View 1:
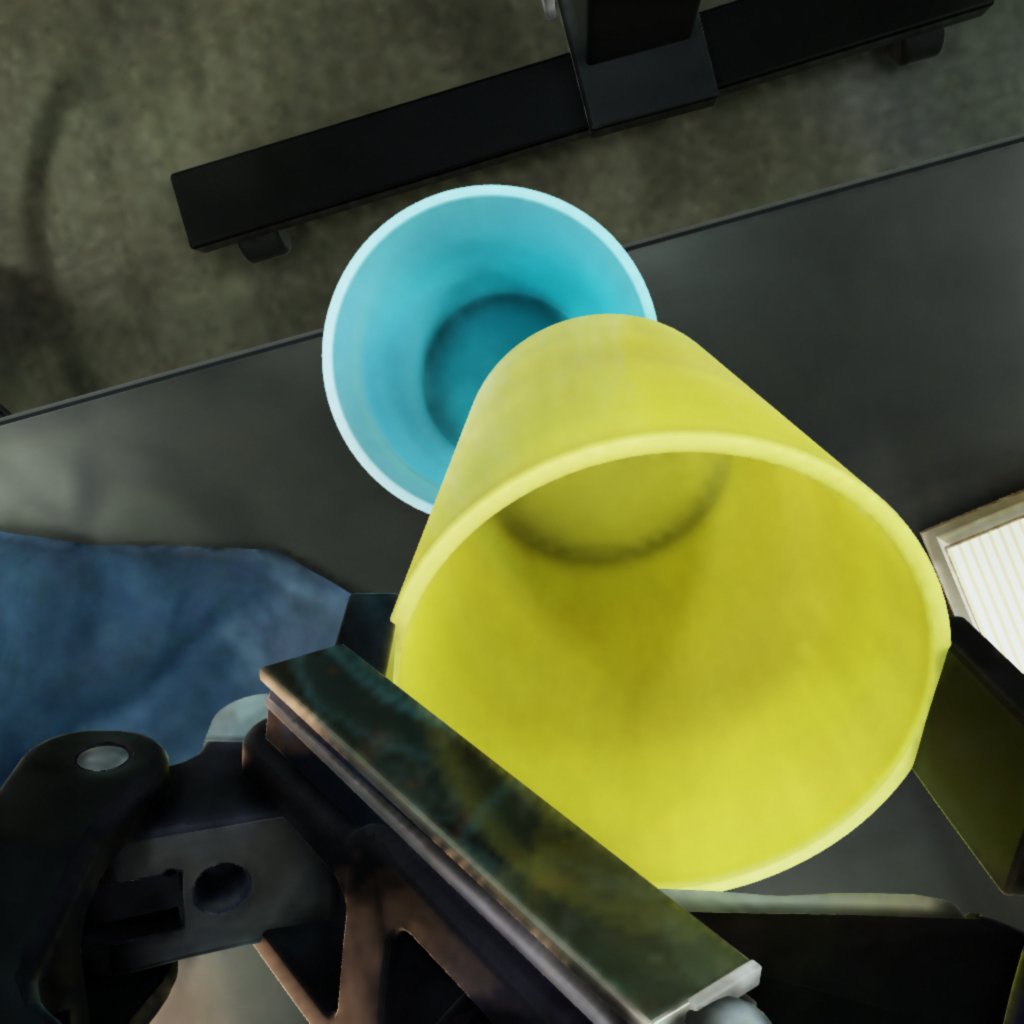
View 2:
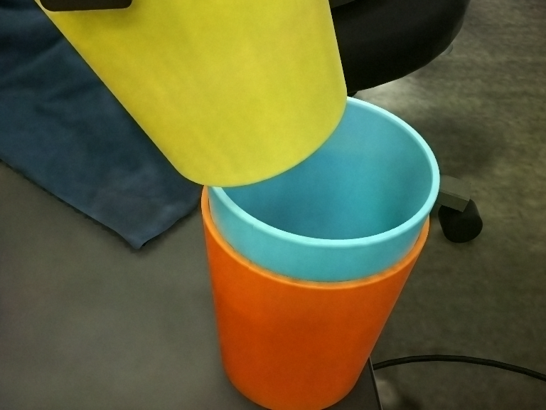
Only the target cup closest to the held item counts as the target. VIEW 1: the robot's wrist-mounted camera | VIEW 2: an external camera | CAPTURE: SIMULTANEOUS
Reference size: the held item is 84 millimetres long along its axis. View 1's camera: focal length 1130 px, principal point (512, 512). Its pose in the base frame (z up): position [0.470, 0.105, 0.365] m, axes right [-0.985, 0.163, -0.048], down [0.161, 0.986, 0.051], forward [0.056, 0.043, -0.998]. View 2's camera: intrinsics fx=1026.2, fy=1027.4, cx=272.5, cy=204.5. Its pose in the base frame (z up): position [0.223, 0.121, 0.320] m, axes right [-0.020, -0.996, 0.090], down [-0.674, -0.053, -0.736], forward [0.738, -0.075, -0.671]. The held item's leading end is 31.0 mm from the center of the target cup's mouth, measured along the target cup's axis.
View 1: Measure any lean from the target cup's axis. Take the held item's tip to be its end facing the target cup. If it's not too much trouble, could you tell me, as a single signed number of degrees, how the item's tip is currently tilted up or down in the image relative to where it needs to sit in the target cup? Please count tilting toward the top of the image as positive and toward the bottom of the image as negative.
+25°
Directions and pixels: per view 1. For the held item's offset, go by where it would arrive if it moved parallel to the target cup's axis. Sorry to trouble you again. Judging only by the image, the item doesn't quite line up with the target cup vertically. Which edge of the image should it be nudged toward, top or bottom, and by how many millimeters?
Top, 20.3 mm
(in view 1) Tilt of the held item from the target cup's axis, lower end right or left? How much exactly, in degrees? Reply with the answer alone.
Left, 4°
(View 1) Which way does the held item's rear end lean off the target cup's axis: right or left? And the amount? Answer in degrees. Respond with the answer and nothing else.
Right, 4°
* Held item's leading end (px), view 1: (602, 443)
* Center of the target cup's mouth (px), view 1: (489, 356)
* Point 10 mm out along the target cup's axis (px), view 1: (486, 352)
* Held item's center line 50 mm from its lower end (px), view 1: (633, 570)
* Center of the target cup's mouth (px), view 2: (322, 161)
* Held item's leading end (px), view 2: (258, 122)
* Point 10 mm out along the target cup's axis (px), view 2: (326, 137)
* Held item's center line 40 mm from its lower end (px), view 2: (205, 13)
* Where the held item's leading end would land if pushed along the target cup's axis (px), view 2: (250, 200)
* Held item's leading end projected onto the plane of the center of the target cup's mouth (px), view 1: (598, 444)
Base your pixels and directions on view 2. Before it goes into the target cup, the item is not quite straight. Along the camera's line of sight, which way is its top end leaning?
Toward the camera
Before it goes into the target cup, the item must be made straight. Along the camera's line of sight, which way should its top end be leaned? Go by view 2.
Away from the camera
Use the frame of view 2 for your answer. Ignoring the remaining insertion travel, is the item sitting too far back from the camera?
No.
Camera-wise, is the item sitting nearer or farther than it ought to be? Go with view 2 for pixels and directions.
nearer
